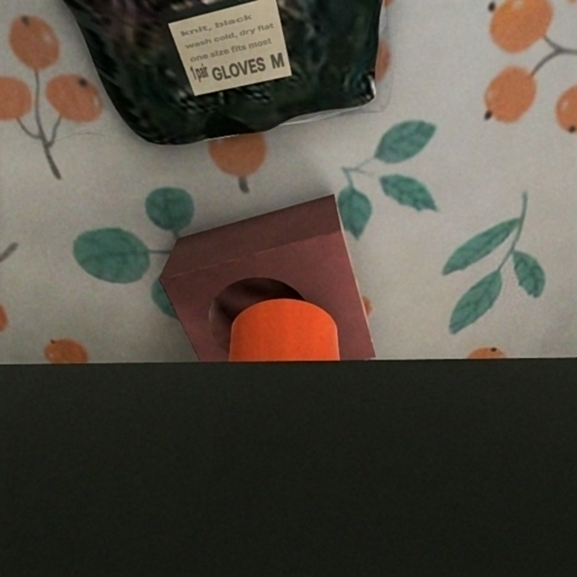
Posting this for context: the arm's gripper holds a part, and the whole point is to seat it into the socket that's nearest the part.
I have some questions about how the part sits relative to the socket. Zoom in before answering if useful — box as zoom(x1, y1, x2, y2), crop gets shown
zoom(160, 180, 400, 420)
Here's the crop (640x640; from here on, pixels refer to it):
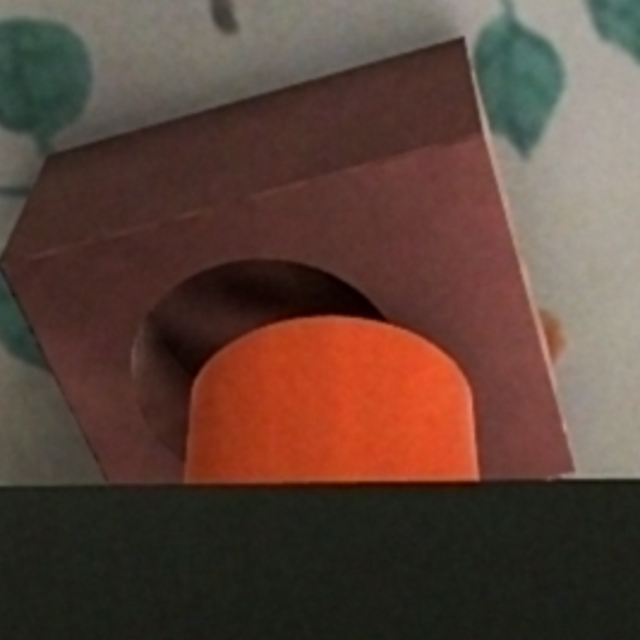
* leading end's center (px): (332, 403)
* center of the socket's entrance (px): (269, 381)
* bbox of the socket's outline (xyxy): [131, 258, 405, 490]
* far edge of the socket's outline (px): (263, 490)
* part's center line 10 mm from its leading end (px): (332, 457)
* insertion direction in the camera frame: [0.01, -0.51, 0.86]
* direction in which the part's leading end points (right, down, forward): [0.00, -0.76, 0.65]
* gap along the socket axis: 9 mm
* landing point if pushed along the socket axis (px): (333, 370)
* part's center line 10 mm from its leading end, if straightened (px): (331, 443)
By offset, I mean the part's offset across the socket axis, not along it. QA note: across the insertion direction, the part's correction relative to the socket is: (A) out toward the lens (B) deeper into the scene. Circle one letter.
B
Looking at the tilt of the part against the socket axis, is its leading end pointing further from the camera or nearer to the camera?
nearer
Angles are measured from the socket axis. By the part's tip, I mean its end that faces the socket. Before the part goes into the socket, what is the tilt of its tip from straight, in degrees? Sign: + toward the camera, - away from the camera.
+18°
